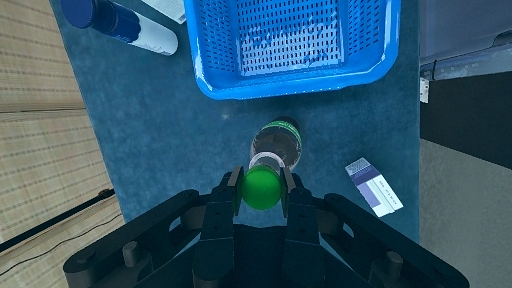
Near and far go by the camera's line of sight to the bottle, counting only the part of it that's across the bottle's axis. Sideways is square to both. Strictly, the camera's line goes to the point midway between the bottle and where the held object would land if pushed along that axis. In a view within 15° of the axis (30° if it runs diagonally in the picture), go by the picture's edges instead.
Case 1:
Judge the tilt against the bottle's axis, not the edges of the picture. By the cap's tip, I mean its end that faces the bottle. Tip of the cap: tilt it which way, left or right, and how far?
5° to the right

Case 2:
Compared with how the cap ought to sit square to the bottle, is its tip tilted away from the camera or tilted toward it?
Away from the camera

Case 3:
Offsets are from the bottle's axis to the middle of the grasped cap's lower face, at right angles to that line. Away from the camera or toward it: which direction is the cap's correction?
Toward the camera.

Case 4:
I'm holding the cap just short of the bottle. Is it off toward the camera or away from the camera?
It's off away from the camera.

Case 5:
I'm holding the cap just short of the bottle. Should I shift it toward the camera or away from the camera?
I should shift it toward the camera.
